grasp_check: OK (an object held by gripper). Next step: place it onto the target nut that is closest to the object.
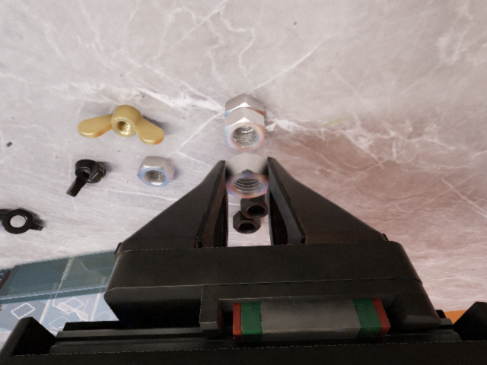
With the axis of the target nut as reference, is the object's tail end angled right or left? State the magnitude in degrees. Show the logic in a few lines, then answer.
Leading end at (246, 167)
10 mm back along its center line: (247, 183)
If it were straight, that would be at (247, 182)
The difference has a component of 0.1 px right
At about 2.01 px/mm, that's 0.1 / 2.01 = 0.0 mm
Its tail end leans asin(0.0 / 10) = 0° that way
So: 0°
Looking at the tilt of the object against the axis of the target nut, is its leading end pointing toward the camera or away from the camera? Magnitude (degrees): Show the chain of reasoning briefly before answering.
Leading end at (246, 167)
10 mm back along its center line: (247, 183)
If it were straight, that would be at (247, 182)
The difference has a component of 1.6 px away from the camera
At about 1.3 px/mm, that's 1.6 / 1.3 = 1.2 mm
Its tail end leans asin(1.2 / 10) = 7° that way, so its leading end points toward the camera
So: Toward, 7°
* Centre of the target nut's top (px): (244, 137)
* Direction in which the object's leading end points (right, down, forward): [-0.02, -0.83, 0.55]
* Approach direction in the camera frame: [-0.02, -0.76, 0.65]
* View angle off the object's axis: 53°
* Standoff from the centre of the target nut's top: 27.1 mm
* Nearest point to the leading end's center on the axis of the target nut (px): (245, 170)
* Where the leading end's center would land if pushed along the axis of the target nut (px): (245, 133)
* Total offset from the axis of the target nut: 2.6 mm
